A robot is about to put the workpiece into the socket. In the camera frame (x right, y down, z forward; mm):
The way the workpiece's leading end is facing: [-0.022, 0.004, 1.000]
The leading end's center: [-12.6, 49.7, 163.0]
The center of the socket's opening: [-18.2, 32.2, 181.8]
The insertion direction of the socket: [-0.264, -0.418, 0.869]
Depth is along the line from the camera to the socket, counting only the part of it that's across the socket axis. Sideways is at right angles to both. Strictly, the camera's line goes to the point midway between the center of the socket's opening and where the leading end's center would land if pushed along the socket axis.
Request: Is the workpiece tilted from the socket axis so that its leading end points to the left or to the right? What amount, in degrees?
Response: 7.4° right

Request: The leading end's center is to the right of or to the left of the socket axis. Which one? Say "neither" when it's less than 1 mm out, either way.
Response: left

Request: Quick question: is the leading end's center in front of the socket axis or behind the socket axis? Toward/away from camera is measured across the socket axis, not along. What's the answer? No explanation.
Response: behind

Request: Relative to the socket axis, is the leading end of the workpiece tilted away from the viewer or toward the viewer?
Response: away
